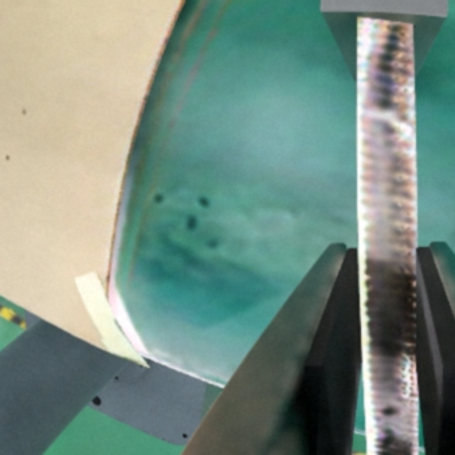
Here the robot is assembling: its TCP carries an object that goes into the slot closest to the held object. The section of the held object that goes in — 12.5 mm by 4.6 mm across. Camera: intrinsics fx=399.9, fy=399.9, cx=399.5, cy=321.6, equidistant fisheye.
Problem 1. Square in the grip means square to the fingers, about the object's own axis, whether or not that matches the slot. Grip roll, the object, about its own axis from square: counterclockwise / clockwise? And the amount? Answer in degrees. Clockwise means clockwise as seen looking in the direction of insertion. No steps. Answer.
6° clockwise

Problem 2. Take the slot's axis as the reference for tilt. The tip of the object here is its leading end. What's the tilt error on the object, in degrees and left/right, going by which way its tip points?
3° left

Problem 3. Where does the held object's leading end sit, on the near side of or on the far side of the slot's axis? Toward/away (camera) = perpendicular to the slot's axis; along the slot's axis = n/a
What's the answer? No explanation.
Near side

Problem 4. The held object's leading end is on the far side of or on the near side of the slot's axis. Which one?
Near side

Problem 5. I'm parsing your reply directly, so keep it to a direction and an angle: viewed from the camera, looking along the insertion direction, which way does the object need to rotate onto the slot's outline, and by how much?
counterclockwise 5°

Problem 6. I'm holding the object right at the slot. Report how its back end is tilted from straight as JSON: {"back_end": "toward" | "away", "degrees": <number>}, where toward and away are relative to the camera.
{"back_end": "toward", "degrees": 6}
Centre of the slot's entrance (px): (386, 26)
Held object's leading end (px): (384, 20)
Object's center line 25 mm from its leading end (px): (384, 124)
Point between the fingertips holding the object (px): (388, 303)
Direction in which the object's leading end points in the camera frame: [0.00, -0.94, -0.34]
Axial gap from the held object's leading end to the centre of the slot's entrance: 1 mm
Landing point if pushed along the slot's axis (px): (384, 17)
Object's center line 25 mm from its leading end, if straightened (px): (377, 125)
